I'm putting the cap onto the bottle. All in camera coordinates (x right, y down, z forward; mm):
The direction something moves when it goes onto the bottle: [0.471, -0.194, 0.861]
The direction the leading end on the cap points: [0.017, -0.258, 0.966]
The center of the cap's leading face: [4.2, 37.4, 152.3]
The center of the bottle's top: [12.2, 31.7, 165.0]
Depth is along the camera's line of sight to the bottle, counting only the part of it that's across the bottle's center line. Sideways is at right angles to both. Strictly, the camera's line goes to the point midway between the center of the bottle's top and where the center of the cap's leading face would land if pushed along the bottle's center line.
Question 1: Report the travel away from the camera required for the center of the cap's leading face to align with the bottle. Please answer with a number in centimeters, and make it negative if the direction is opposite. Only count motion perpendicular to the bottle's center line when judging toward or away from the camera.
-0.24
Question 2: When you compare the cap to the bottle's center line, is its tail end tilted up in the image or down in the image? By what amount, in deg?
down, 21°
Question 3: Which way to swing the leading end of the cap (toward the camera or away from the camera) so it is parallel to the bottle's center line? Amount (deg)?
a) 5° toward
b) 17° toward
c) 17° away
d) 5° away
b
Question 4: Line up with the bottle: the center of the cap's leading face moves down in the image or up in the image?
up
